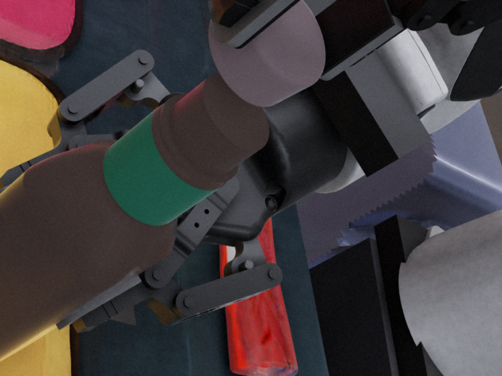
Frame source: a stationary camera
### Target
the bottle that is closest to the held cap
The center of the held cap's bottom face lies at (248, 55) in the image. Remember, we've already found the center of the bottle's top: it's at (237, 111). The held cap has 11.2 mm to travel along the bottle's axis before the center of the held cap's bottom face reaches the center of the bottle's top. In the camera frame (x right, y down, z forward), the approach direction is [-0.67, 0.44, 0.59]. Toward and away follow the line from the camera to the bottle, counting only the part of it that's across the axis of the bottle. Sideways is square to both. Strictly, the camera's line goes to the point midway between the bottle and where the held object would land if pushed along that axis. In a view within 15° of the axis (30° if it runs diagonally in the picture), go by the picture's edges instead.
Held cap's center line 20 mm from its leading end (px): (290, 32)
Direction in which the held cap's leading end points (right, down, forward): [-0.70, 0.28, 0.66]
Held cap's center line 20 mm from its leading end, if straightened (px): (288, 23)
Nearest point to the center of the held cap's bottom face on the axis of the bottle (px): (258, 95)
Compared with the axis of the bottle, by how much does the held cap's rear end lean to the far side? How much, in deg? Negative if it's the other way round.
-6
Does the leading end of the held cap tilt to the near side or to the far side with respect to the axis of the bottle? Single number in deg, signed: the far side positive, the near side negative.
6
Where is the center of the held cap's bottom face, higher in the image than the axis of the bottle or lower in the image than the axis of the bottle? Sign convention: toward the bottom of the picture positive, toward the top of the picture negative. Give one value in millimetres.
-13
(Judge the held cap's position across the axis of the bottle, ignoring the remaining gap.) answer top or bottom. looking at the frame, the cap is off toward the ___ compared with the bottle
top
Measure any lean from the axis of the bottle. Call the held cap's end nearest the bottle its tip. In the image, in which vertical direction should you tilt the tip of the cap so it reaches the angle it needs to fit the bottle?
Down
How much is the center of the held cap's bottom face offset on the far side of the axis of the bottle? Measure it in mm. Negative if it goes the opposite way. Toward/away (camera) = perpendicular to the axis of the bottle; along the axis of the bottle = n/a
11
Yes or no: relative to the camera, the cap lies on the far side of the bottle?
Yes
